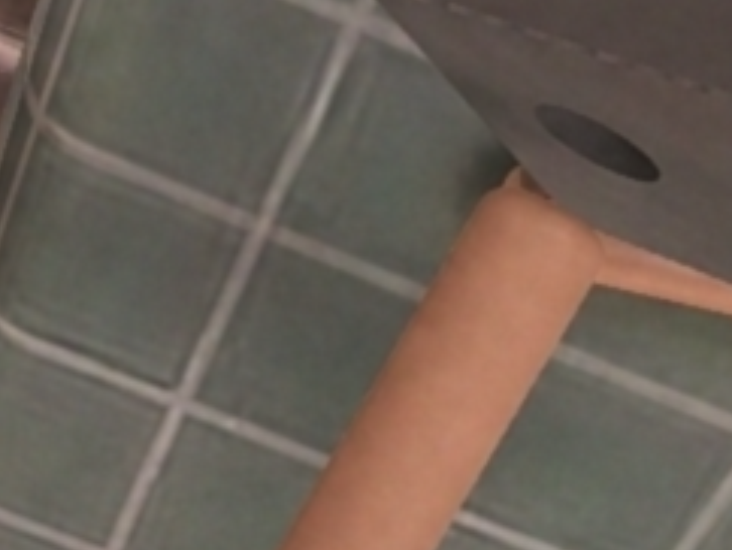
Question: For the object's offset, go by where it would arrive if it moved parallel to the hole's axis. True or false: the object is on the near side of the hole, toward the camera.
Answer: True

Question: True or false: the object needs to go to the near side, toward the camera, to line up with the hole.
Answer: False

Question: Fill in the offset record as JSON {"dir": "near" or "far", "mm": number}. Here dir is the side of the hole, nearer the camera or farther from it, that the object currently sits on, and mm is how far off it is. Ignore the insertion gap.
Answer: {"dir": "near", "mm": 7}

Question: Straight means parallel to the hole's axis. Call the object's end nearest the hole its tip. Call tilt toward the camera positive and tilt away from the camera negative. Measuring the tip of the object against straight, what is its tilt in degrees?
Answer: +5°

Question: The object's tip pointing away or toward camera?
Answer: toward

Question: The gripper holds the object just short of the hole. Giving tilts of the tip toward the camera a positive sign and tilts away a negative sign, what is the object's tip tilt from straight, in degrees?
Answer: +5°
